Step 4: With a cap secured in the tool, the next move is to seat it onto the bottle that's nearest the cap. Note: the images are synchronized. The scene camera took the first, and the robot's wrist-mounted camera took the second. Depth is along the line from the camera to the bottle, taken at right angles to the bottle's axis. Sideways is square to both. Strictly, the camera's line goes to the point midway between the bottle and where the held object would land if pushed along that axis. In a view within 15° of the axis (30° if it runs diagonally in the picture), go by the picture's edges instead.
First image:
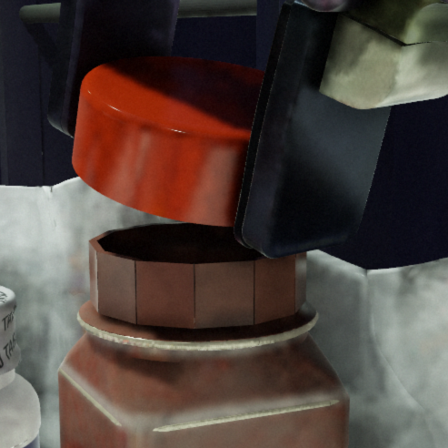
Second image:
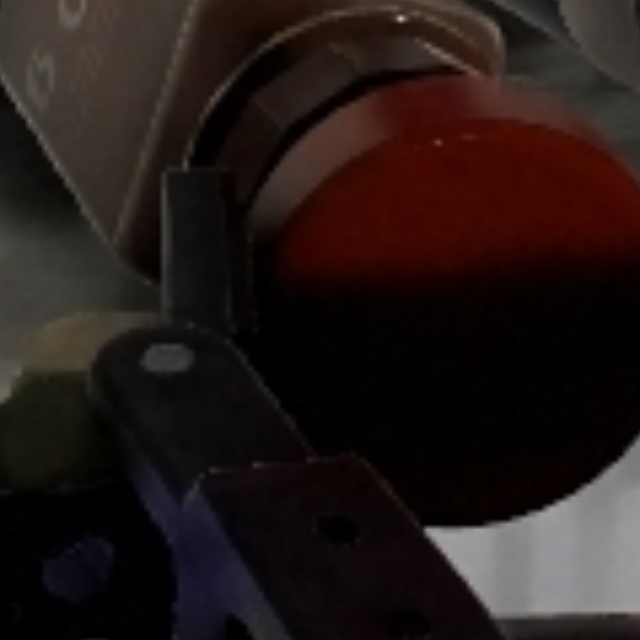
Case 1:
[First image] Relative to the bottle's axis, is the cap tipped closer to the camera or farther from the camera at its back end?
closer
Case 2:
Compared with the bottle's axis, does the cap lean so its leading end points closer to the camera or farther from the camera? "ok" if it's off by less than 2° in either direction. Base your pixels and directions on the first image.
farther
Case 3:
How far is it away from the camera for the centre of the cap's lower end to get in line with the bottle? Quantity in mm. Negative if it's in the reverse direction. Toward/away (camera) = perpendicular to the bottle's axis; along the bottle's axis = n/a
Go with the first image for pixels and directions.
-0.4
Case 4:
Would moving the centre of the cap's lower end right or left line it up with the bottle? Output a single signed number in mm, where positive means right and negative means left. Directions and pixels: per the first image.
-0.3
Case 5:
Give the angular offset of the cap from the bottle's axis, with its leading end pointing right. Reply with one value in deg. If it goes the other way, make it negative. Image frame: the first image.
-8
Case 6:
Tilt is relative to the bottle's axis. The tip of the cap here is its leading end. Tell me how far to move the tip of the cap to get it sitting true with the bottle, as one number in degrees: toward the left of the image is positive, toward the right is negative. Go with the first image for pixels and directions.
-8°
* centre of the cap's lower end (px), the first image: (199, 173)
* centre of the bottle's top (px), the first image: (197, 239)
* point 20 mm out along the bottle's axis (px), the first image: (196, 123)
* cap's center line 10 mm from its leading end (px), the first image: (207, 118)
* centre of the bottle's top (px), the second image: (401, 231)
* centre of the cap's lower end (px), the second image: (447, 280)
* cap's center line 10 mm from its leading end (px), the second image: (464, 320)
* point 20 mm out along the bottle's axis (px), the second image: (485, 313)
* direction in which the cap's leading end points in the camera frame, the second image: [0.00, -0.35, 0.94]
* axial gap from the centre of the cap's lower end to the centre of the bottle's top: 11.4 mm
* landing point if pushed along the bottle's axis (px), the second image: (401, 236)
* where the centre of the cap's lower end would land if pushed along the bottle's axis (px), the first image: (199, 238)
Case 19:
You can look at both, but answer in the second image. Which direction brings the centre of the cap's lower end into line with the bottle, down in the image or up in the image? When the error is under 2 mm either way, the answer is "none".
none
